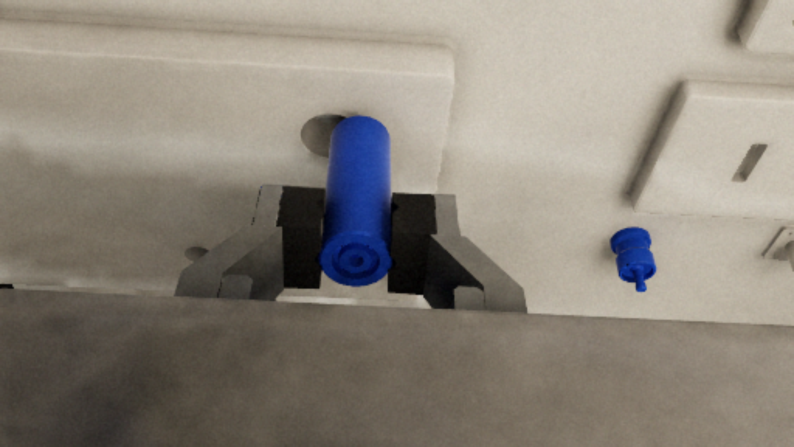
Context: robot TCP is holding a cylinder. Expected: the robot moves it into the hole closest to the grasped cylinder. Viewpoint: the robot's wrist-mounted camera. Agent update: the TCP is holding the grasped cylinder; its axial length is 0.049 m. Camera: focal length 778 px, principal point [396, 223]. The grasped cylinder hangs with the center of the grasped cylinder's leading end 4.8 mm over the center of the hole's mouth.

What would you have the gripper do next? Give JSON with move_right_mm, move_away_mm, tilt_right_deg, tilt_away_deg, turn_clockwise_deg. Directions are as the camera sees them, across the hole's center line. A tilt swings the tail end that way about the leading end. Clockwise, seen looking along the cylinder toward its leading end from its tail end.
{"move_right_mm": -7.9, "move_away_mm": 4.2, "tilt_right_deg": 0, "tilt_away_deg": 13, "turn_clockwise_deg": 0}

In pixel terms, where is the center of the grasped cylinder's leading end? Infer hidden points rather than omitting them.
[360, 140]

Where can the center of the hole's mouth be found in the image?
[331, 137]

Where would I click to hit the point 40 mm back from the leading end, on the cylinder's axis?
[356, 234]

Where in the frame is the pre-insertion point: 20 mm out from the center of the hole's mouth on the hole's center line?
[327, 191]

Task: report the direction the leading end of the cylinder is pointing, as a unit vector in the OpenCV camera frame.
[-0.01, -0.62, 0.79]

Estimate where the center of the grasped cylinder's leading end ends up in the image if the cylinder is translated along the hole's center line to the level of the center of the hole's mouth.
[361, 128]
